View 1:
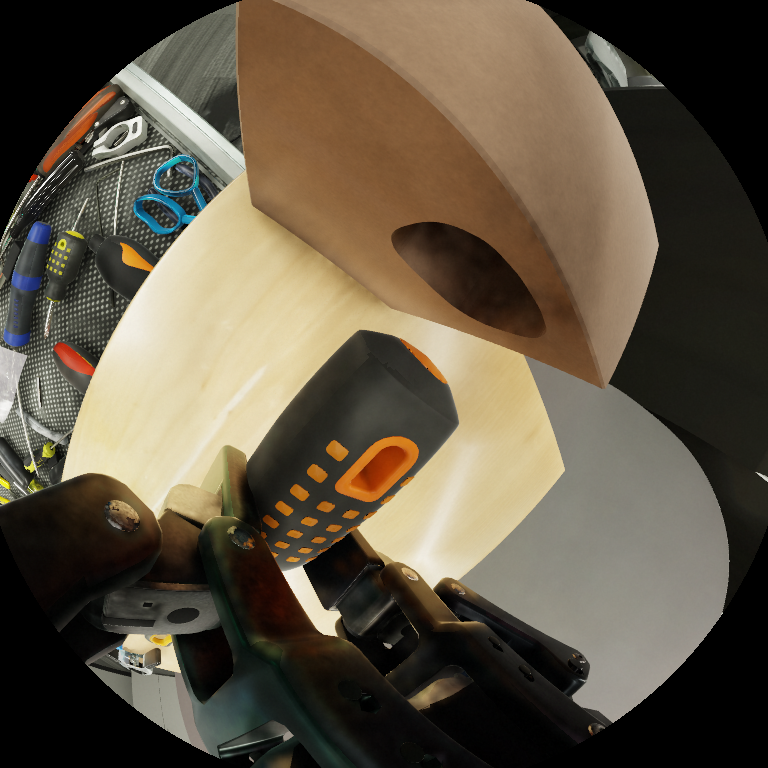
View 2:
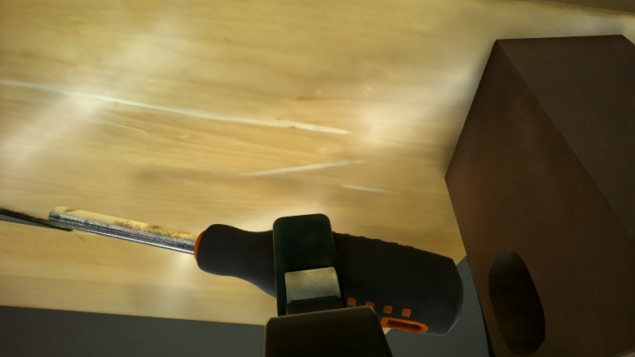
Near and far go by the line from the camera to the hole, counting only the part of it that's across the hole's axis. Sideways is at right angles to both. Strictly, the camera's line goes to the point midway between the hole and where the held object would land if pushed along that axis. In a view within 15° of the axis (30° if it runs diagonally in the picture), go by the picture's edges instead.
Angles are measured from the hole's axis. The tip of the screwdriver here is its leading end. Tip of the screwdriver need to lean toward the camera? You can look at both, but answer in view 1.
No

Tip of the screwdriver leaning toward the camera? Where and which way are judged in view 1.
Yes

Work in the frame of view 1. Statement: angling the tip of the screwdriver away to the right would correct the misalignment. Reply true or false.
false

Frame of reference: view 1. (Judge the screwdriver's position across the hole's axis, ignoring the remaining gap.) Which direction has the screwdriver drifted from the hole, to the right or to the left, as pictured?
It has drifted to the right.

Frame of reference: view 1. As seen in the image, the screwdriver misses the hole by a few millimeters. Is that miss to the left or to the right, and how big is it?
To the right, 2.1 mm

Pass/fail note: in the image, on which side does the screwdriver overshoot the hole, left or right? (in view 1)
Right

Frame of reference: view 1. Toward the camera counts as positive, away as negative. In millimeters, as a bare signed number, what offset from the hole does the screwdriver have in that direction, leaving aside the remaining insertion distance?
-3.6
